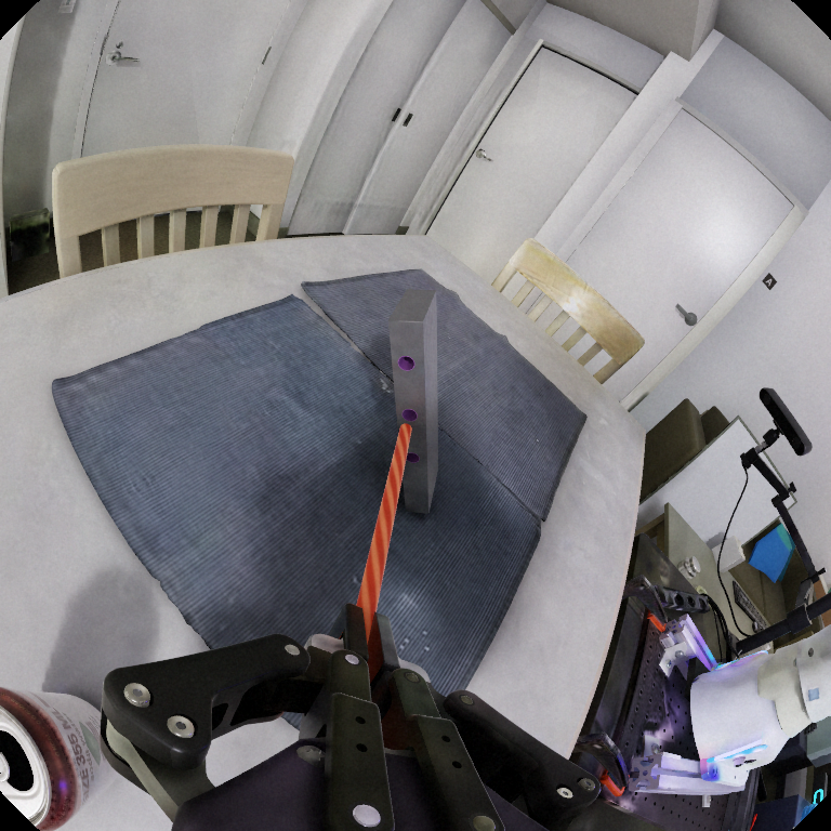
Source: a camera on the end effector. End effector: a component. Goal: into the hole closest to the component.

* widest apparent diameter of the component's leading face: 12 px
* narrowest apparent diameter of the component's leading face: 10 px
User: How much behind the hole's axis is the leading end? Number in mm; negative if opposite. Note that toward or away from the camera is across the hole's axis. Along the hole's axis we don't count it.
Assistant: 6.7
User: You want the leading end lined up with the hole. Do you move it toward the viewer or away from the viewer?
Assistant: toward
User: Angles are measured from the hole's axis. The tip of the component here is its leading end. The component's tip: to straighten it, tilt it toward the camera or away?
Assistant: Toward, by 13°.
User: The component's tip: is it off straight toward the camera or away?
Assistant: Away, by 13°.
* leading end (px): (406, 428)
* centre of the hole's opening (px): (409, 415)
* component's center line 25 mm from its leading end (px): (401, 447)
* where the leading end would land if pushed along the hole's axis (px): (408, 421)
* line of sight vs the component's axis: 30°
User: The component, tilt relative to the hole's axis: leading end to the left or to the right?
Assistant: left
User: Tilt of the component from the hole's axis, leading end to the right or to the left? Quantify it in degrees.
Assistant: 3° left
